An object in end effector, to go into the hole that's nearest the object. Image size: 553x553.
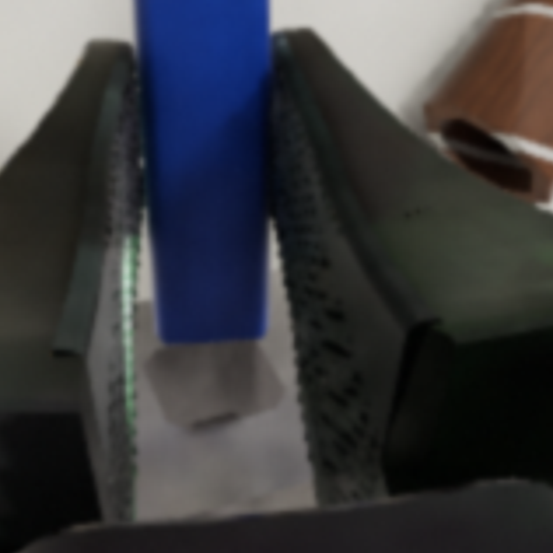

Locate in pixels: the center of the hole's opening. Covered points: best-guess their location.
(213, 379)
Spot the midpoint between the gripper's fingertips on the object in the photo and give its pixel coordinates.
(200, 87)
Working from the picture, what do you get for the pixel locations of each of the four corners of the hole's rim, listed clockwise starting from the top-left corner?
(137, 353), (248, 327), (294, 403), (172, 436)
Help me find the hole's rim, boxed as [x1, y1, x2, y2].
[137, 327, 294, 436]
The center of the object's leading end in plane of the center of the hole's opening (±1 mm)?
No
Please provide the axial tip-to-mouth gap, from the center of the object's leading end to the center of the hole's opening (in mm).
5.1
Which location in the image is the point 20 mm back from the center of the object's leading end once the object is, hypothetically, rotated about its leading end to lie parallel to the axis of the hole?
(209, 213)
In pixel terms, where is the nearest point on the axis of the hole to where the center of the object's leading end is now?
(213, 355)
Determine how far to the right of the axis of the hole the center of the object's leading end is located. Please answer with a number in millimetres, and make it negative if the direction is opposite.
-0.3
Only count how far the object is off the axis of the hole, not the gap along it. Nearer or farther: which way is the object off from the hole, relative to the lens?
Farther
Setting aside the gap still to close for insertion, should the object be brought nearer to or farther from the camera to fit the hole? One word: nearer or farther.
nearer
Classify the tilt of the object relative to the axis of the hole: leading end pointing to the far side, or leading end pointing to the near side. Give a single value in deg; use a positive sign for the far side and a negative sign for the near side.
-1
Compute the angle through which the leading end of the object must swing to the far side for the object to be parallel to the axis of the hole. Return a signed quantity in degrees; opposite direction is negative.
1
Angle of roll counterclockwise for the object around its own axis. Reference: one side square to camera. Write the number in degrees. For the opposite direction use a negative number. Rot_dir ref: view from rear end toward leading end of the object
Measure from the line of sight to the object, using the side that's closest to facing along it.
2
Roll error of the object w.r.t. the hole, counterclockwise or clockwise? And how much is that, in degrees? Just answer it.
16° clockwise
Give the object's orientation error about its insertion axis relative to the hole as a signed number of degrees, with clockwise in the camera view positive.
16°
